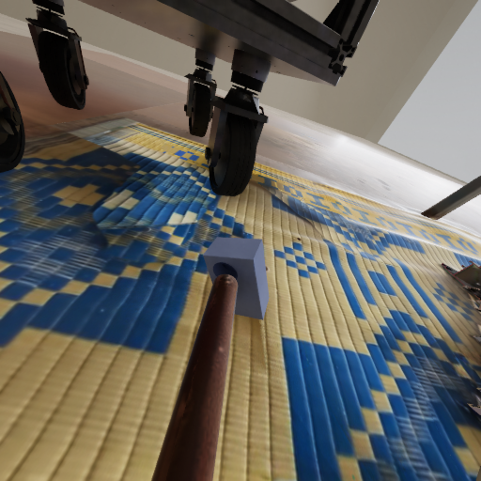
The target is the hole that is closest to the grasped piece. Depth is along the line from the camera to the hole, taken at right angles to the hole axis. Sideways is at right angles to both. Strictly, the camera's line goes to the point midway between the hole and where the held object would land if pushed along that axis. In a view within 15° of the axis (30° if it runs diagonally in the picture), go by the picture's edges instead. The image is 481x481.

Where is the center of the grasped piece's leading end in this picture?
x=226, y=283

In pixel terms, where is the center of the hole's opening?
x=225, y=272

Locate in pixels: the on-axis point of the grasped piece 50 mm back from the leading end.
x=214, y=333

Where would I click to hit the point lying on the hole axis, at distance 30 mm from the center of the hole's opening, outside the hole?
x=210, y=298

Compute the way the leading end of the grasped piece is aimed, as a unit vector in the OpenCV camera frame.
[0.08, -0.45, 0.89]

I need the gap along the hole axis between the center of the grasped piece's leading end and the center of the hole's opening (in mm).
9.1 mm

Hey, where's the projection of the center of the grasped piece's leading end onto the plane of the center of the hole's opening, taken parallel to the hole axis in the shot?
x=229, y=276

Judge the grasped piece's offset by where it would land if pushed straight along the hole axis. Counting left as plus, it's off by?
-5.3 mm

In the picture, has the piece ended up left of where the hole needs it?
No

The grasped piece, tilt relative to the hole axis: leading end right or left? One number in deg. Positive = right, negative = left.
-10

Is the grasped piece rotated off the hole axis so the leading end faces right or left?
Left

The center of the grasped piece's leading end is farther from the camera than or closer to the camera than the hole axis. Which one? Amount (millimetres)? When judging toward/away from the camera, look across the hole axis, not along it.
Farther, 0.7 mm

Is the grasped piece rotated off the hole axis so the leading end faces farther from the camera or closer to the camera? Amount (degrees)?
Farther, 13 deg
